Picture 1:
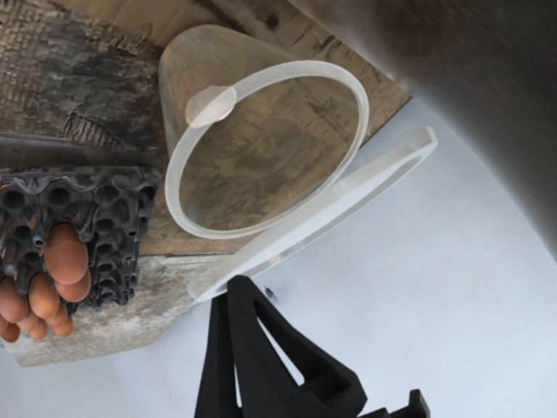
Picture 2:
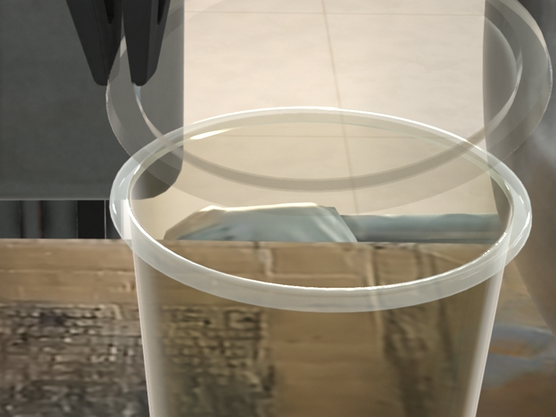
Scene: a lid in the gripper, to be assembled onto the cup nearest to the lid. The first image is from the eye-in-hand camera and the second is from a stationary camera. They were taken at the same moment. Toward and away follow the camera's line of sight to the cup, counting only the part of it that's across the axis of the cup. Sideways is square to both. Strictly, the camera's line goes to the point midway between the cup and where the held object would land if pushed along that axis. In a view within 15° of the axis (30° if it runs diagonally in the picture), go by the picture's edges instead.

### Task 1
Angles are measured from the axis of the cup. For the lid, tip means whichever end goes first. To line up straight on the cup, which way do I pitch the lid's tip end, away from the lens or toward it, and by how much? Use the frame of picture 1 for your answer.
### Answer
Away from the lens, 12°

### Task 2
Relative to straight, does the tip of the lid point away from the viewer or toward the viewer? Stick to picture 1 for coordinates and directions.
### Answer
toward

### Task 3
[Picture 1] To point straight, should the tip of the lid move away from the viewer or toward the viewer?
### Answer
away

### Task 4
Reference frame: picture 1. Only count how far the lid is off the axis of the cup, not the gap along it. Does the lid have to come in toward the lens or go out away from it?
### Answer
out

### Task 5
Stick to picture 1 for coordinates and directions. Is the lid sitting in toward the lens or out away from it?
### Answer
in

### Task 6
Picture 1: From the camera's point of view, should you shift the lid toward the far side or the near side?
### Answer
The far side

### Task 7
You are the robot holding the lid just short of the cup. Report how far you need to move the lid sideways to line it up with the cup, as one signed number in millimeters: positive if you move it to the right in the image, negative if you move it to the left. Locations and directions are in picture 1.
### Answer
+1 mm

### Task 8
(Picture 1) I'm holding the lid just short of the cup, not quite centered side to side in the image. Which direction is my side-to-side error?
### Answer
Leftward.

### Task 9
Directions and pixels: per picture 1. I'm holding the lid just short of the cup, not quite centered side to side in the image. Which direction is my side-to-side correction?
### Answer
Rightward.
